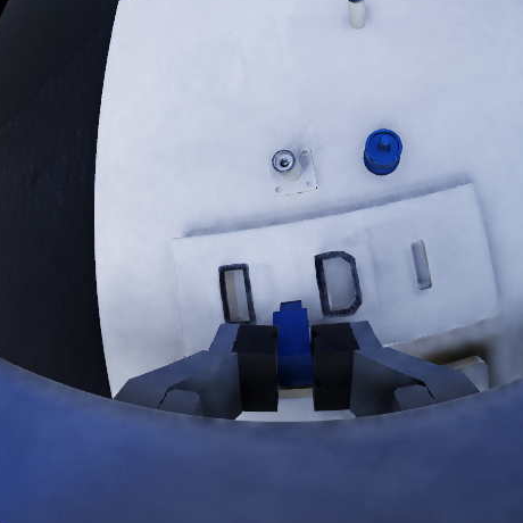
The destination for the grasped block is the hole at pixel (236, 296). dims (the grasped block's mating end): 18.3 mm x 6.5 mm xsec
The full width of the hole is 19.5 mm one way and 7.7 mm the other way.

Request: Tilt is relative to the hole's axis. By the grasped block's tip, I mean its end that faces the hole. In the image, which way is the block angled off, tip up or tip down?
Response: Tip up

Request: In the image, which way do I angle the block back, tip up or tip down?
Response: Tip down

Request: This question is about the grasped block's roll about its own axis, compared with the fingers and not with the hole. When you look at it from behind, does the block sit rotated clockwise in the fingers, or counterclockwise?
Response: counterclockwise

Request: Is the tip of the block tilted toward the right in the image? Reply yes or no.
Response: no

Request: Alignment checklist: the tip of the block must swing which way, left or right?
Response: right

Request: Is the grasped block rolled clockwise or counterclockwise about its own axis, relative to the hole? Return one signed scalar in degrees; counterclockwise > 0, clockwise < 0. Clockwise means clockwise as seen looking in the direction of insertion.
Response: -2

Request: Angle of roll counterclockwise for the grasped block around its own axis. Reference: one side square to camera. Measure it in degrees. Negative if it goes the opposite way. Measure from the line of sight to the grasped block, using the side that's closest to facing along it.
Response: 7

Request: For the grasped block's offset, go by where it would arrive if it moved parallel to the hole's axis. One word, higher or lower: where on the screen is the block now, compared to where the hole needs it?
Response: lower

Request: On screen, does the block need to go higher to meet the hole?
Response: Yes
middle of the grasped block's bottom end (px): [294, 326]
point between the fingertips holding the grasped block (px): [294, 344]
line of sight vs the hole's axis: 21 degrees
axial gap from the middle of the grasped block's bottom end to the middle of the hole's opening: 10.8 mm
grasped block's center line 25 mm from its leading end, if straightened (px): [275, 346]
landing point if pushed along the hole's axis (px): [300, 320]
